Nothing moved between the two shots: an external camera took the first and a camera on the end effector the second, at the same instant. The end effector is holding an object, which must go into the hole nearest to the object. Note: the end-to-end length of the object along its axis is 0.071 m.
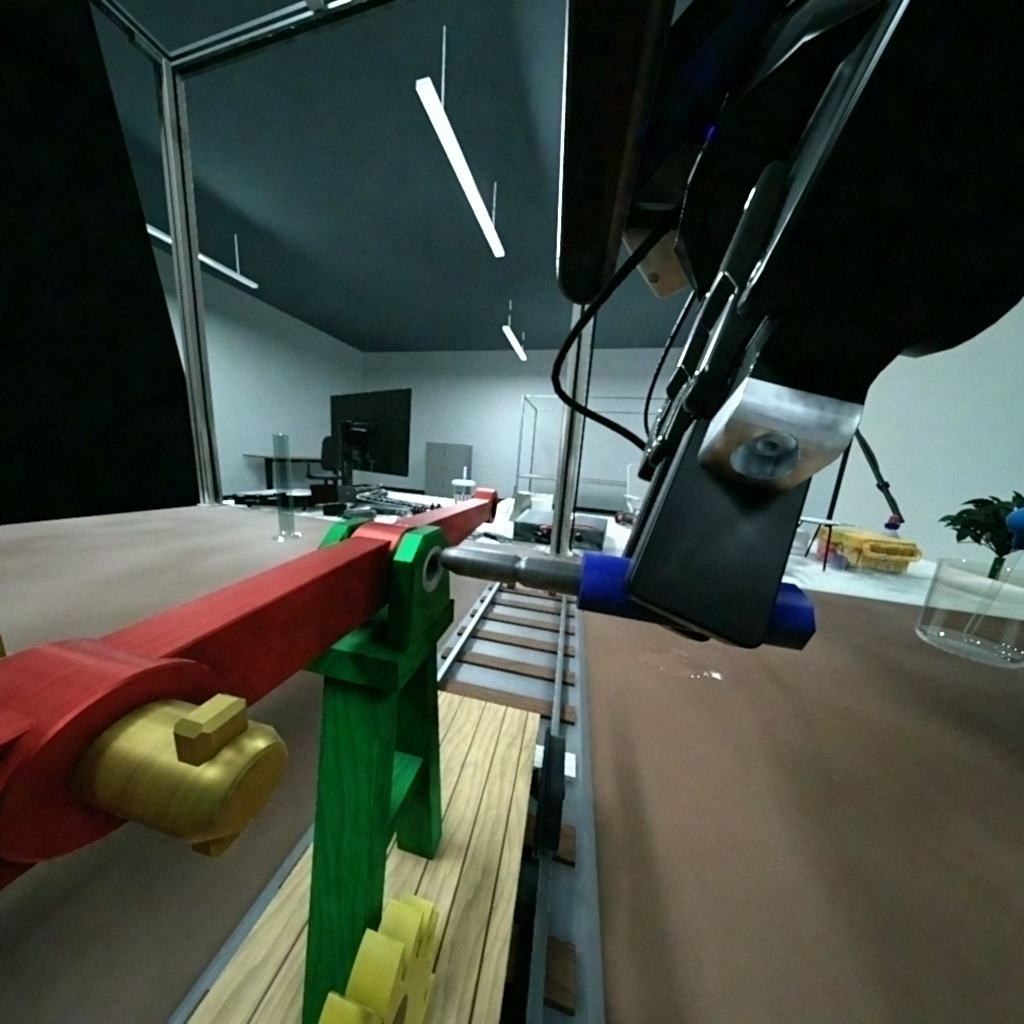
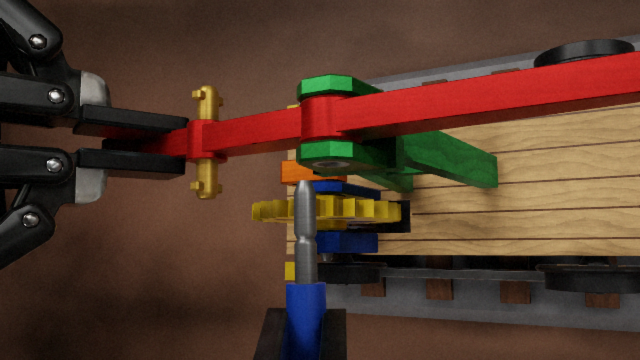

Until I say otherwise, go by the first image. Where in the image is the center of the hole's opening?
(433, 568)
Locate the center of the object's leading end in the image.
(444, 557)
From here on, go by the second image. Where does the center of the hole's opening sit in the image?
(330, 164)
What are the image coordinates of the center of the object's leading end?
(304, 181)
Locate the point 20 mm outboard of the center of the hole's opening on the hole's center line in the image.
(331, 227)
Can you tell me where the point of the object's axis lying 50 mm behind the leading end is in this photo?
(307, 345)
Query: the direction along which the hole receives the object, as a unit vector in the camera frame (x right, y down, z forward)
[0.00, -0.99, 0.13]
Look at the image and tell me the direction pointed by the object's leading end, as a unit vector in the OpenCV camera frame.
[-0.02, -0.99, 0.12]
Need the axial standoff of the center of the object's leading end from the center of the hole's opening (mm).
5.7 mm
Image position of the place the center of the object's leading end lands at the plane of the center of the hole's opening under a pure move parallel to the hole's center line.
(304, 163)
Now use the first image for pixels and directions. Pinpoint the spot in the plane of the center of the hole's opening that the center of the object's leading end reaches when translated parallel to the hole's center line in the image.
(422, 554)
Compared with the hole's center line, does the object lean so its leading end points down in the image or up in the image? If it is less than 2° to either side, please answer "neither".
neither
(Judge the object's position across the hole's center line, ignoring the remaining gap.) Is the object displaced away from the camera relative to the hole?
No
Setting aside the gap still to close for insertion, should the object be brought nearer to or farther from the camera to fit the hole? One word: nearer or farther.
farther
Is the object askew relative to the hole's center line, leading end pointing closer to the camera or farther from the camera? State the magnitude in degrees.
Closer, 1°
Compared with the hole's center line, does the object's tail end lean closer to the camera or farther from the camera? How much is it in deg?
Farther, 1°
